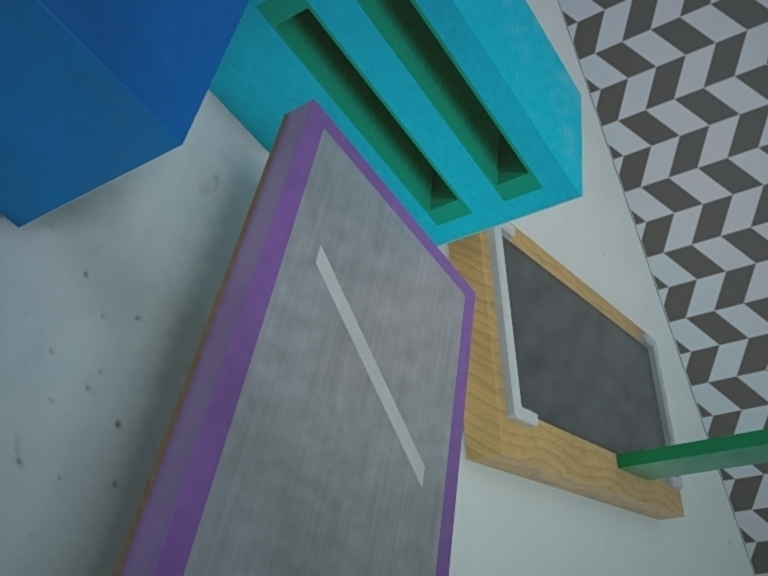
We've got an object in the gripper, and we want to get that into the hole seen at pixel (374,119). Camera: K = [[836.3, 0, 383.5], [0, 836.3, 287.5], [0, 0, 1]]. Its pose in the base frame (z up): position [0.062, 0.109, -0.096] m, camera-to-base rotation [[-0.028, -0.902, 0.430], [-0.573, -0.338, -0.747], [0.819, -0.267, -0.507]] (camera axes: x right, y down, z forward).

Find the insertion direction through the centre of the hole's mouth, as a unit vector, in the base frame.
[0.96, -0.29, 0.00]

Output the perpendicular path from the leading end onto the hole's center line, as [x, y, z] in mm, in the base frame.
[1.6, 5.3, -6.0]

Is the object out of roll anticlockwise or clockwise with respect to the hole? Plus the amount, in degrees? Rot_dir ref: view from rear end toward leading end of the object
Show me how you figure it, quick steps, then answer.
Across its leading end, its midline runs from [373, 217] to [403, 204]
Matched to the hole, that would run from [372, 217] to [403, 204]
So it's rolled about 1° anticlockwise
So: 1 degree anticlockwise

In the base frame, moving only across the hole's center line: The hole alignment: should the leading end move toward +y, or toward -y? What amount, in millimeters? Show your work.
Move to the right ≈ -8.2 mm, along [-0.20, -0.66, 0.73]
Move away from the viewer ≈ 0.1 mm, along [-0.21, -0.70, -0.69]
y: -8.2 × -0.66 + 0.1 × -0.7 = 5.3 mm
So: 5.3 mm +y

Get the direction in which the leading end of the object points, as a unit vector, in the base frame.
[0.94, -0.33, -0.03]

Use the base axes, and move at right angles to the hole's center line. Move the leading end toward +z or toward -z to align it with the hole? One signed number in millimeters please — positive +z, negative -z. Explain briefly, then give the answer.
Move to the right ≈ -8.2 mm, along [-0.20, -0.66, 0.73]
Move away from the viewer ≈ 0.1 mm, along [-0.21, -0.70, -0.69]
z: -8.2 × 0.73 + 0.1 × -0.69 = -6.1 mm
So: -6.1

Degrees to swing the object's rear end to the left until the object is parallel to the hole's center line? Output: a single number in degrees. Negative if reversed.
-1

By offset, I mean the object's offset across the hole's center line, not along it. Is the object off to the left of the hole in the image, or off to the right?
It's off to the right.

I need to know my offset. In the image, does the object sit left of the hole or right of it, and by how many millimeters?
Right of it, 8.2 mm

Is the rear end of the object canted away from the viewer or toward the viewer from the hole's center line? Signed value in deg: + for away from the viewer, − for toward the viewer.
-3

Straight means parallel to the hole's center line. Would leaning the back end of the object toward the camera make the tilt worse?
Yes

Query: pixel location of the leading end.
[387, 211]

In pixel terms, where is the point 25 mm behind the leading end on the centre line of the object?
[372, 285]

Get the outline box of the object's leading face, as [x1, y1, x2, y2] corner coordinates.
[283, 97, 476, 302]

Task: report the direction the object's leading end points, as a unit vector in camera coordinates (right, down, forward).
[0.14, -0.73, 0.67]

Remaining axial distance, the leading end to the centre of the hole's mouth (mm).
32.3 mm

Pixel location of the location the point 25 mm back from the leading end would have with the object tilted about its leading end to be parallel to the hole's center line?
[372, 289]

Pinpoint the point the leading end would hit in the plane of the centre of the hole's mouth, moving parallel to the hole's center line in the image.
[404, 126]

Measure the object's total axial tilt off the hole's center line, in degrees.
3

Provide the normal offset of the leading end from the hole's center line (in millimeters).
8.2
